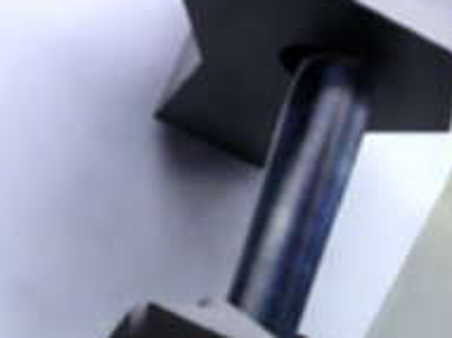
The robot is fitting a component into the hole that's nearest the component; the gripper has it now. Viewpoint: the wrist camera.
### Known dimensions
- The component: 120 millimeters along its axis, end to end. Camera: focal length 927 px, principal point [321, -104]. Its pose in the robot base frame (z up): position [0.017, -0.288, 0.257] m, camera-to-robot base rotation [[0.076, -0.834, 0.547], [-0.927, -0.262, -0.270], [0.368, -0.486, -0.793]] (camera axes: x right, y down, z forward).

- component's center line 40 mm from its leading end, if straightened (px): [276, 277]

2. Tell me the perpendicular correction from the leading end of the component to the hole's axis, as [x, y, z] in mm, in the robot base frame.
[0.6, 2.8, -5.1]

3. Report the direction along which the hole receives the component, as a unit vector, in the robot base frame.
[0.98, -0.22, 0.00]

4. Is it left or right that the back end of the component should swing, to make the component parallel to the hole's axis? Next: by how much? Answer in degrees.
right, 1°
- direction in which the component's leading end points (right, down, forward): [0.29, -0.75, 0.60]

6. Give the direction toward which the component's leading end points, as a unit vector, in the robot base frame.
[0.97, -0.24, 0.00]

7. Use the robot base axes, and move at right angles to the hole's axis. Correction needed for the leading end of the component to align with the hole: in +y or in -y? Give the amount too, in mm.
+y, 3 mm
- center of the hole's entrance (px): [319, 67]
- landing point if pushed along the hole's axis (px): [342, 64]

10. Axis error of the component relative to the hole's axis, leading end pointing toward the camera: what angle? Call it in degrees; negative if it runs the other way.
0

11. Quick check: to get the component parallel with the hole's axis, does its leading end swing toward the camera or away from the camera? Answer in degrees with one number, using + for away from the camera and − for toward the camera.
0
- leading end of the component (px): [340, 70]
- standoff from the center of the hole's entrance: 1 mm

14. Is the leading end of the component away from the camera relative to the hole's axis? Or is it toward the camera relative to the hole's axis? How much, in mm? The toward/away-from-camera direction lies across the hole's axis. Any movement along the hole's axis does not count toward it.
toward, 4 mm

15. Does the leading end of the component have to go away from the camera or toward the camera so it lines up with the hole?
away
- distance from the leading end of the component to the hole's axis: 6 mm
